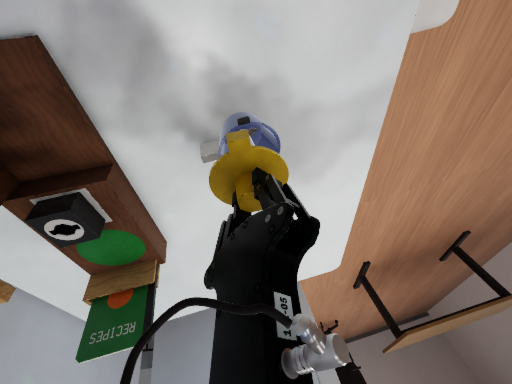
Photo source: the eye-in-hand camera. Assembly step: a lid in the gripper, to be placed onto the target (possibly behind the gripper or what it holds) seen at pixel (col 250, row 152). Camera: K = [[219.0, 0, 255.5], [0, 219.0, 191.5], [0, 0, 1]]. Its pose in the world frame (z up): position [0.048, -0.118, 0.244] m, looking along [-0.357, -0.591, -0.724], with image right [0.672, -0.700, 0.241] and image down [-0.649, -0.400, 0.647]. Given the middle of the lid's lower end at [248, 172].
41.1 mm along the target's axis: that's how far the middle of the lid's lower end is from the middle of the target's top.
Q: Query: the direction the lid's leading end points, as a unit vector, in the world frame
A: [0.13, -0.02, -0.99]
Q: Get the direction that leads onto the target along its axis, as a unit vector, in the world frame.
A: [0.00, 0.00, -1.00]
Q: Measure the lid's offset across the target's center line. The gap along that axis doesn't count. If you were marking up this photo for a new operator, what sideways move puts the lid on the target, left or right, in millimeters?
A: Right, 9.5 mm
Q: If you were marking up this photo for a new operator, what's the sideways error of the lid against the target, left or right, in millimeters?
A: Left, 9.5 mm
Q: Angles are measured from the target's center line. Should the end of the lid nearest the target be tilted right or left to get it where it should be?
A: left
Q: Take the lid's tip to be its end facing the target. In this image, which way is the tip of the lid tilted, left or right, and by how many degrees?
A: Right, 7 degrees
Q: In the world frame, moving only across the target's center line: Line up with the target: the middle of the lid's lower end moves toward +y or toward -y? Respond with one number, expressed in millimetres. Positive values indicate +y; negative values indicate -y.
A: -12.2
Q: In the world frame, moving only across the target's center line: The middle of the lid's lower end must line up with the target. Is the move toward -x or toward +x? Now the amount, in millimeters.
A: 4.0 mm +x
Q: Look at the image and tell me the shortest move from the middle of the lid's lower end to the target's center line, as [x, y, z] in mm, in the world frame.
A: [4.0, -12.2, 0.0]
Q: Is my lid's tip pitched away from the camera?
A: No.
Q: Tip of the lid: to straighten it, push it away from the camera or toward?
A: Away
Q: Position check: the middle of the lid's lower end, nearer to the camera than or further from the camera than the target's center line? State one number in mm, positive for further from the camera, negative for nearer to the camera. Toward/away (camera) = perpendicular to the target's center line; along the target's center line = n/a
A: -8.7
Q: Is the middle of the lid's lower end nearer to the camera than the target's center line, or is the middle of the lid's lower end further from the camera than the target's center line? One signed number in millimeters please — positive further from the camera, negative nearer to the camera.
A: -8.7
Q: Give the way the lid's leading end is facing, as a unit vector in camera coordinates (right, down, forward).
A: [-0.14, -0.72, 0.68]
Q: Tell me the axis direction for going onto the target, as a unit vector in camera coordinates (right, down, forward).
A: [-0.24, -0.65, 0.72]
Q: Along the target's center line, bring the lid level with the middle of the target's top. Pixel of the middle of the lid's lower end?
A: [239, 149]
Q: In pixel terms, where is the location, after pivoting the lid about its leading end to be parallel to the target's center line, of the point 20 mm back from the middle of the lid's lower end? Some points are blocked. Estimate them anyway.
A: [253, 186]
